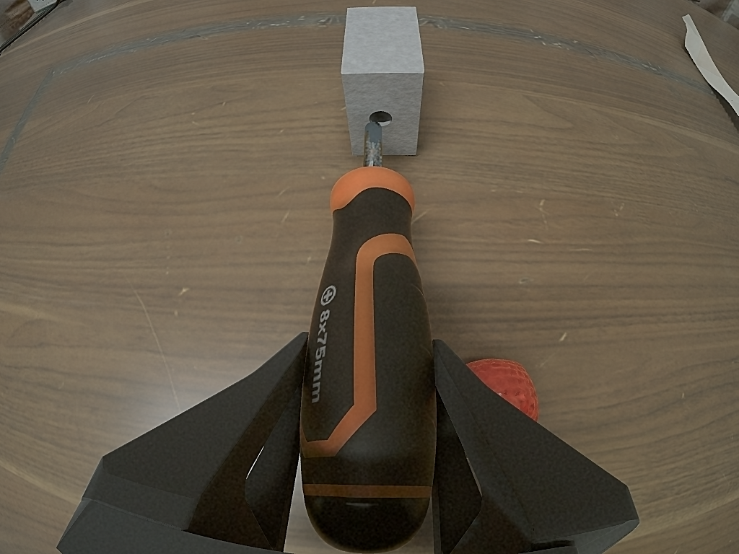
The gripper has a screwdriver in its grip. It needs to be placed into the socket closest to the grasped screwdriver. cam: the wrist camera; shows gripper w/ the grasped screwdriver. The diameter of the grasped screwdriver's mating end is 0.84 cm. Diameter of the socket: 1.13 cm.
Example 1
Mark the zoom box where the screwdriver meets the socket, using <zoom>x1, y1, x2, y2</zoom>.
<zoom>320, 80, 420, 180</zoom>
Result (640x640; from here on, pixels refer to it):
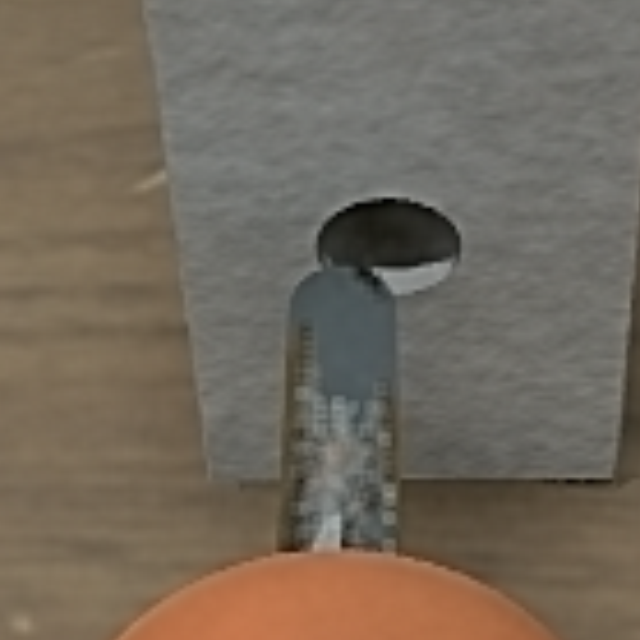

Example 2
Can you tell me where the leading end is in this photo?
(342, 309)

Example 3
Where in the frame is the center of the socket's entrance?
(388, 247)

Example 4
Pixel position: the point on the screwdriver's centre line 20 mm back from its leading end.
(341, 461)

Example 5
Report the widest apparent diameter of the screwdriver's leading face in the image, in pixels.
110

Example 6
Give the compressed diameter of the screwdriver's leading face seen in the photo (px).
89

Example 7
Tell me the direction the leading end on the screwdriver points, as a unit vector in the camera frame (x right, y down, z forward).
[0.01, -0.82, 0.57]

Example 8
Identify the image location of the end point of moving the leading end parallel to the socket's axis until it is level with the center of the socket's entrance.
(343, 248)

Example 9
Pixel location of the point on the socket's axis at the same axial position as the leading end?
(388, 307)

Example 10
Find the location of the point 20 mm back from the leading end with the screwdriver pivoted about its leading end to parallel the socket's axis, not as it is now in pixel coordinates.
(340, 516)

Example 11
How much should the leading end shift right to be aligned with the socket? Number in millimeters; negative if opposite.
3

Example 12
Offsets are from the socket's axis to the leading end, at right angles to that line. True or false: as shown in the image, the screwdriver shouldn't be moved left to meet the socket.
True

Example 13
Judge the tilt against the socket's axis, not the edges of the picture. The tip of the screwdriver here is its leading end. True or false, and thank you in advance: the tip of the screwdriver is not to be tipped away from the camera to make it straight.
True

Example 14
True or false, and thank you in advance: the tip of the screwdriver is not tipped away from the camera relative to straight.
False

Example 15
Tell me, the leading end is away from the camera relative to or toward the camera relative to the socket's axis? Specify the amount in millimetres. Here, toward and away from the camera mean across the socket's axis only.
0 mm

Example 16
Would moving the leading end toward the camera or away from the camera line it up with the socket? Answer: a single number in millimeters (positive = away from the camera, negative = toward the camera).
0

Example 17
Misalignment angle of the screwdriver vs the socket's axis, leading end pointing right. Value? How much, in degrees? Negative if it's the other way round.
0

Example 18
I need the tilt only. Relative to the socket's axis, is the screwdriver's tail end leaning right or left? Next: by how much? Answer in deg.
0°
